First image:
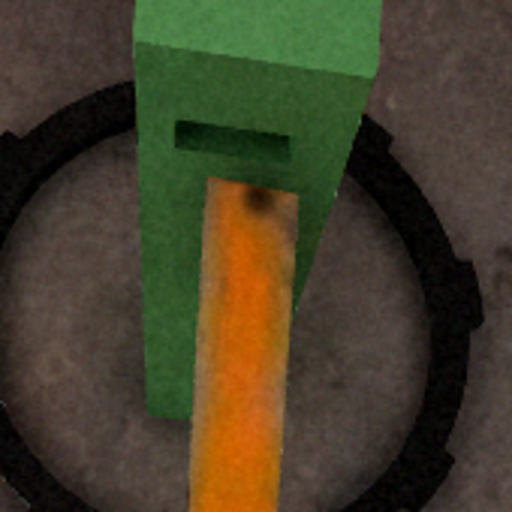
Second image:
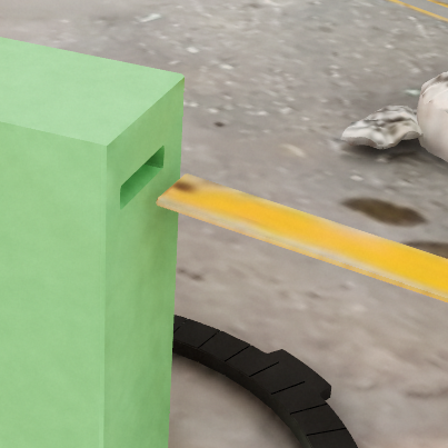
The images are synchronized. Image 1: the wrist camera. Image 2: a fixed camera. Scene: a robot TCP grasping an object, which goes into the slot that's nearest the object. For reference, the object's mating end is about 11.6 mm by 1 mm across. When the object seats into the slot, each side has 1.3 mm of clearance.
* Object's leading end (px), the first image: (253, 186)
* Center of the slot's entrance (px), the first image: (234, 142)
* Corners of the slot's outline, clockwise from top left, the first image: (174, 118), (297, 137), (291, 164), (173, 148)
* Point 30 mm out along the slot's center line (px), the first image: (217, 393)
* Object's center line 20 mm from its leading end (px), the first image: (243, 358)
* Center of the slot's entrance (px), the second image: (142, 176)
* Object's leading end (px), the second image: (170, 188)
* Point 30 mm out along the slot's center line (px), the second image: (360, 227)
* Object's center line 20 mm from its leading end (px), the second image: (310, 234)
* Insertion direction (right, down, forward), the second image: [-0.92, -0.24, 0.30]
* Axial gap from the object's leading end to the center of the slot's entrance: 3 mm
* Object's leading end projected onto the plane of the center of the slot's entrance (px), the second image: (150, 183)
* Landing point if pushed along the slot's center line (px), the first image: (254, 163)
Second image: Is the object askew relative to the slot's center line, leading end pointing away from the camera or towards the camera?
Towards
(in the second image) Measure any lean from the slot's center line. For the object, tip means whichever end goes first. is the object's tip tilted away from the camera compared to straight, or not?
no
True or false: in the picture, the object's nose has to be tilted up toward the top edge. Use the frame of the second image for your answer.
False
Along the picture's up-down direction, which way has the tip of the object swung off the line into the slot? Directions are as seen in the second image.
Upward
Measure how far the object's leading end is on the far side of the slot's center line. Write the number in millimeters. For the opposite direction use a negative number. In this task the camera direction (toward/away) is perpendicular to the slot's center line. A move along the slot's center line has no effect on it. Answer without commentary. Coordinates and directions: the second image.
4
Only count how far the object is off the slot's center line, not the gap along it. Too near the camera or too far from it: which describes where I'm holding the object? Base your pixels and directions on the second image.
Too far from it.
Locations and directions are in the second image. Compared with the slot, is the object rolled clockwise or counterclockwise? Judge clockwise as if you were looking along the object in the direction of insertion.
Clockwise
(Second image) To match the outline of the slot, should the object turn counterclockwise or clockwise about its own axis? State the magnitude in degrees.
7.2° counterclockwise
